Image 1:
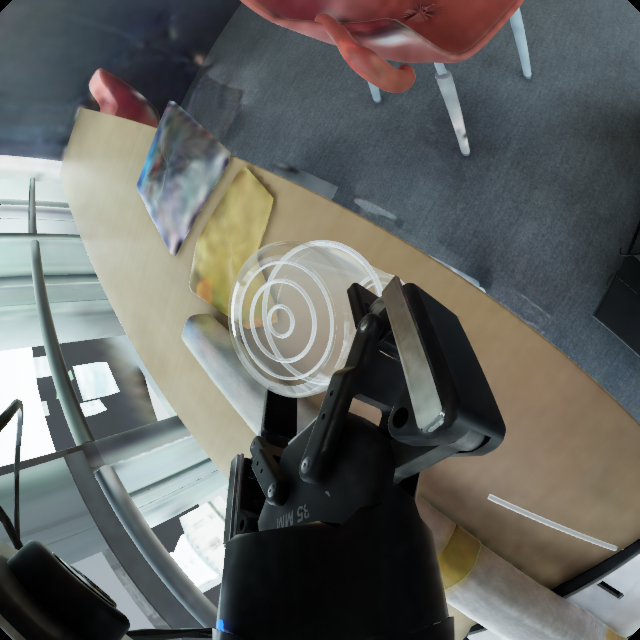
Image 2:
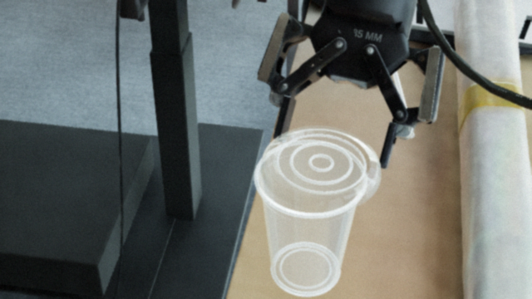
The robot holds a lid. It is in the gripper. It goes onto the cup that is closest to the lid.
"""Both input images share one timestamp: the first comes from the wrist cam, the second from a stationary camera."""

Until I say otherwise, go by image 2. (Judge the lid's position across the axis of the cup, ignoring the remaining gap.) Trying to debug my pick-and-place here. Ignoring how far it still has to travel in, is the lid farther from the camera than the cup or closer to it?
Closer
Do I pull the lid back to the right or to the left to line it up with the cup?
left
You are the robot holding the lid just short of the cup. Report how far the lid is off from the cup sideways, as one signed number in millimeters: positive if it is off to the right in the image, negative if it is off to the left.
+7.7 mm
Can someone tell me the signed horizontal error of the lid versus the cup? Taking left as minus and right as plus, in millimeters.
+7.7 mm
